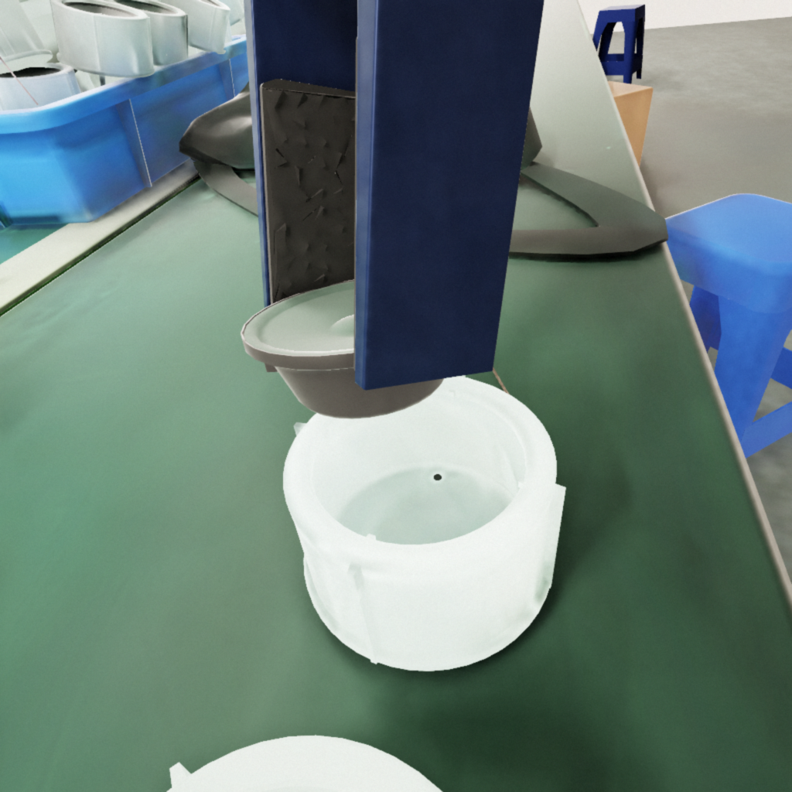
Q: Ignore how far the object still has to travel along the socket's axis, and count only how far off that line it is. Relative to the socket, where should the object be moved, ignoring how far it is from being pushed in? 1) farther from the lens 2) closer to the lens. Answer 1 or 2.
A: 2

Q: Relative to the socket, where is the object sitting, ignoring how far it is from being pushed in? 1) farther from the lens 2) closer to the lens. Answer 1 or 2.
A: 1

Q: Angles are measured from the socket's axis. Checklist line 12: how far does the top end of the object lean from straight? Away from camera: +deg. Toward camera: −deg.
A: 12°

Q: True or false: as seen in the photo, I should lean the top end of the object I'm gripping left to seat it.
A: False

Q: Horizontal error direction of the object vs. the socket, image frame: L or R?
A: L

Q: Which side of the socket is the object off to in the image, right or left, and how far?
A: Left, 8.1 mm
